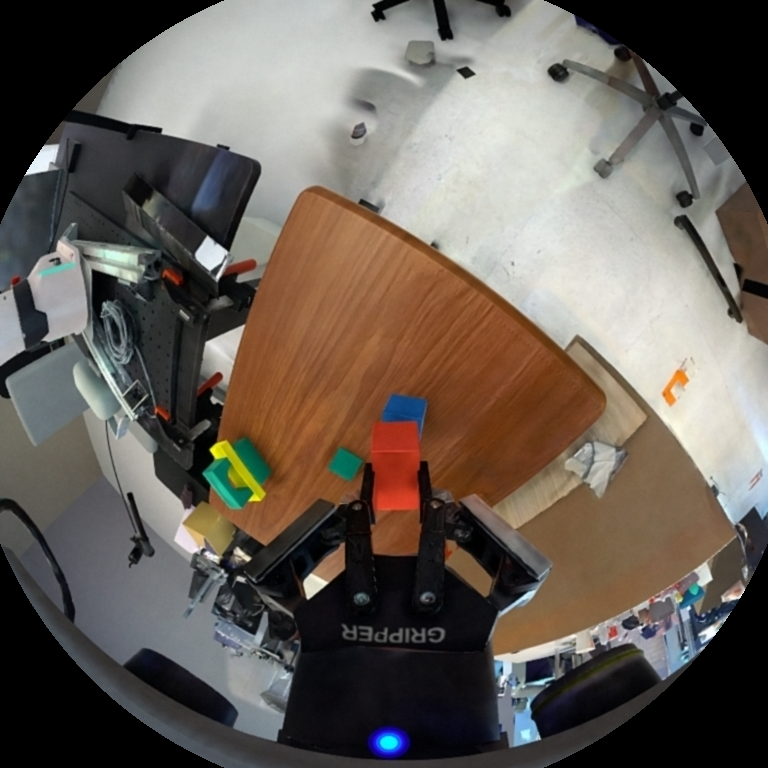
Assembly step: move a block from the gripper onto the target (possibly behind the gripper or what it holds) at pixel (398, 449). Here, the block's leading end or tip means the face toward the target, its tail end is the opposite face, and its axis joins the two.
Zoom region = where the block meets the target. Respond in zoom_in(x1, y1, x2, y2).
zoom_in(350, 380, 480, 510)
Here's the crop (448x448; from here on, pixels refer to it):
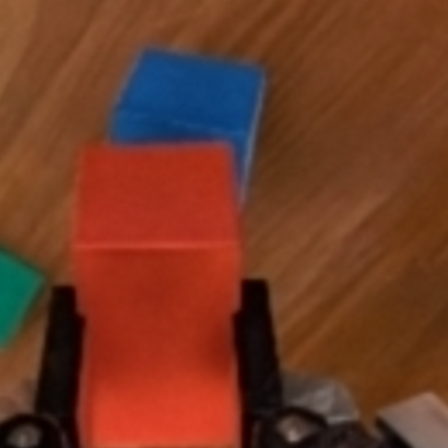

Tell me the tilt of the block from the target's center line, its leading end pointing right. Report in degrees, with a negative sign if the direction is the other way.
-13

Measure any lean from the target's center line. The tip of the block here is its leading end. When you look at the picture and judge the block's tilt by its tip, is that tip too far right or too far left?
The tip is too far left.

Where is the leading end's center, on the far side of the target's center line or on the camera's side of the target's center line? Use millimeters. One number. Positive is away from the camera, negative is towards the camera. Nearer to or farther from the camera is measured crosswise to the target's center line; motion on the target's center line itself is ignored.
-1.6

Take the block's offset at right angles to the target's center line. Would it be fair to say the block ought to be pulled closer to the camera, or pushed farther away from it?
pushed

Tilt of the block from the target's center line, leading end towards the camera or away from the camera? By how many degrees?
1 degree towards

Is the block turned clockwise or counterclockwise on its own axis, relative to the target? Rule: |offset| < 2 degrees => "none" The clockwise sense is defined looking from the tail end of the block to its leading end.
counterclockwise

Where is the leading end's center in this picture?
(159,253)

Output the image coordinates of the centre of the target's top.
(168,238)

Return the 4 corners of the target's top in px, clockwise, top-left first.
(109,111), (250,135), (219,346), (99,323)

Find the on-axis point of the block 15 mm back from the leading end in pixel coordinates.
(160,305)

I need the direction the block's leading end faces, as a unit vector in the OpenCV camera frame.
[0.03, -0.50, 0.86]

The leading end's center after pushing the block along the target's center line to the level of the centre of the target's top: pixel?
(167,232)

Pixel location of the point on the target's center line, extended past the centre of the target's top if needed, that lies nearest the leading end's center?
(161,260)
